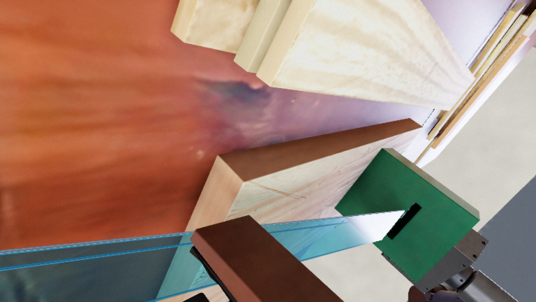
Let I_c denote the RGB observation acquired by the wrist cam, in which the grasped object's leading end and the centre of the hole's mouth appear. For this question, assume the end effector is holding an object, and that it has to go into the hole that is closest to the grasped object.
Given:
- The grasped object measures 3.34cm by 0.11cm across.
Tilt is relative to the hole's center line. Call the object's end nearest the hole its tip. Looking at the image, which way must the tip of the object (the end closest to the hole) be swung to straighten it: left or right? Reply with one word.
left
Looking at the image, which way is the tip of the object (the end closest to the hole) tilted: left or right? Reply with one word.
right
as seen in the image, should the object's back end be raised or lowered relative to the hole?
it should be lowered.
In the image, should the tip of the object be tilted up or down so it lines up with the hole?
up
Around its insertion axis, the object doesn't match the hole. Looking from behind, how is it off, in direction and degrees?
Counter-clockwise by 3°
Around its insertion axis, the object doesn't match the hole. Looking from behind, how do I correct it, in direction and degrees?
Clockwise by 3°
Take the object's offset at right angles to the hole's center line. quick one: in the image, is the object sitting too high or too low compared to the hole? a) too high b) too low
b
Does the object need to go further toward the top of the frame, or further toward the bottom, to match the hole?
Further toward the top
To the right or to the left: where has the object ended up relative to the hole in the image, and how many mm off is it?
To the left, 8.0 mm
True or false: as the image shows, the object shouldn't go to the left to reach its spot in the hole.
True
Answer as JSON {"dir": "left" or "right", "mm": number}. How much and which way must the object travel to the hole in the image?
{"dir": "right", "mm": 8.0}
